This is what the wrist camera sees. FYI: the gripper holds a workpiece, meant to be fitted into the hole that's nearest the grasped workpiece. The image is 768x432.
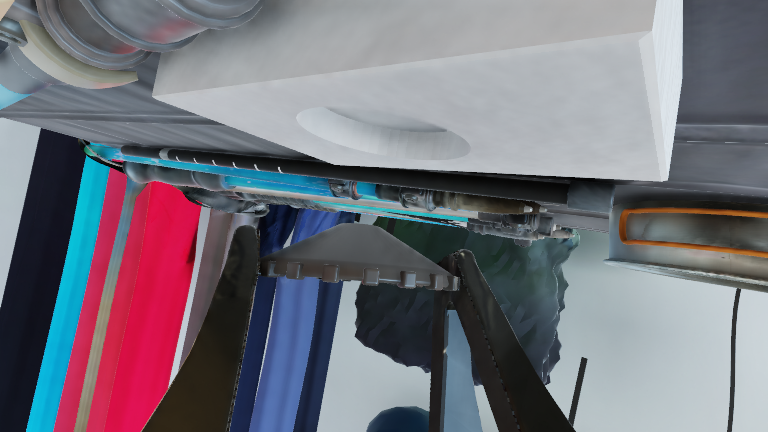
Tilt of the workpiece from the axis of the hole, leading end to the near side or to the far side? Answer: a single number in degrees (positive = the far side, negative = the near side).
6
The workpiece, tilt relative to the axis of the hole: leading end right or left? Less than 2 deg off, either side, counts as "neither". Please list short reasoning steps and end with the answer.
Leading end at (360, 226)
10 mm back along its center line: (356, 263)
If it were straight, that would be at (353, 263)
The difference has a component of 3.5 px right
At about 3.77 px/mm, that's 3.5 / 3.77 = 0.9 mm
Its rear end leans asin(0.9 / 10) = 5° that way, so its leading end points left
Answer: left
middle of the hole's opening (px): (383, 137)
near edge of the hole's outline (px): (389, 112)
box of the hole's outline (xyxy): [296, 106, 471, 160]
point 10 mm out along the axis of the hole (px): (377, 173)
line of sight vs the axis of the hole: 76 deg
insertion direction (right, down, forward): [0.18, -0.98, 0.05]
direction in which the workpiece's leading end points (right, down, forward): [0.08, -0.98, 0.16]
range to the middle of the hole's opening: 11.4 cm
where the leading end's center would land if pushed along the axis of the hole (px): (376, 136)
